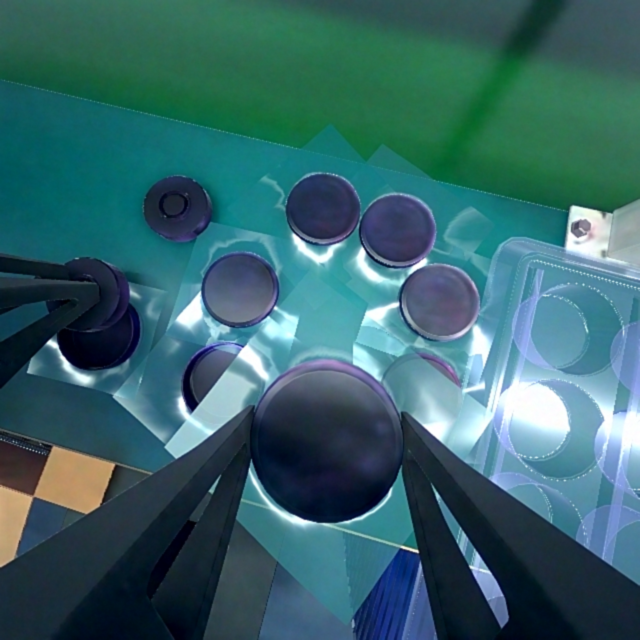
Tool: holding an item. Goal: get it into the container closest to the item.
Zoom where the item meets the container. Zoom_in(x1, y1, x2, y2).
zoom_in(0, 190, 230, 420)
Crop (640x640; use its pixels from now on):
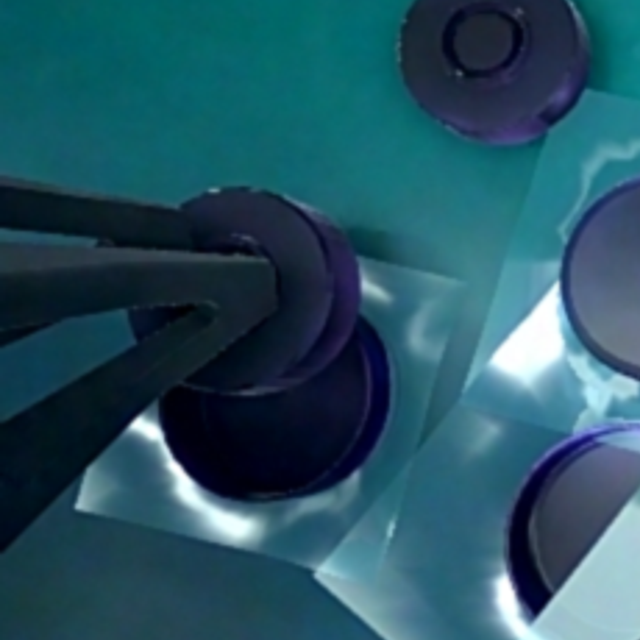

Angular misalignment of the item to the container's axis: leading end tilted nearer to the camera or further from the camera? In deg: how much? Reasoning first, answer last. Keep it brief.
Leading end at [269, 295]
10 mm back along its center line: [233, 289]
If it were straight, that would be at [233, 288]
The difference has a component of 0.2 px nearer to the camera
At about 3.68 px/mm, that's 0.2 / 3.68 = 0.1 mm
Its tail end leans asin(0.1 / 10) = 1° that way, so its leading end points further from the camera
So: 1° further

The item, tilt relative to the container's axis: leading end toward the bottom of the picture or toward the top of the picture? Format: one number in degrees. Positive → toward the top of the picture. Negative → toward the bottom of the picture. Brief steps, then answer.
Leading end at [269, 295]
10 mm back along its center line: [233, 289]
If it were straight, that would be at [233, 288]
The difference has a component of 0.6 px toward the bottom of the picture
At about 3.78 px/mm, that's 0.6 / 3.78 = 0.2 mm
Its tail end leans asin(0.2 / 10) = 1° that way, so its leading end points toward the top of the picture
So: 1

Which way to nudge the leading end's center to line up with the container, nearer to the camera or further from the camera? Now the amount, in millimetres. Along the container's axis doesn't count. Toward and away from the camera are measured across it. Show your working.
Leading end at [269, 295], container at [264, 393]
Gap along the axis ≈ 6.7 mm
Pushed straight in, it lands at [291, 300]
Its miss has a component of 6.9 px nearer to the camera
Scale that way ≈ 3.39 px/mm
Offset = 6.9 / 3.39 = 2.0 mm
So: 2.0 mm further

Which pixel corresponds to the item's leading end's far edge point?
[175, 284]

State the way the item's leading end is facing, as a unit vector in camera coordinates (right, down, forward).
[0.01, 0.08, 1.00]

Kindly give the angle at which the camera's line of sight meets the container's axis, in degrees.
44
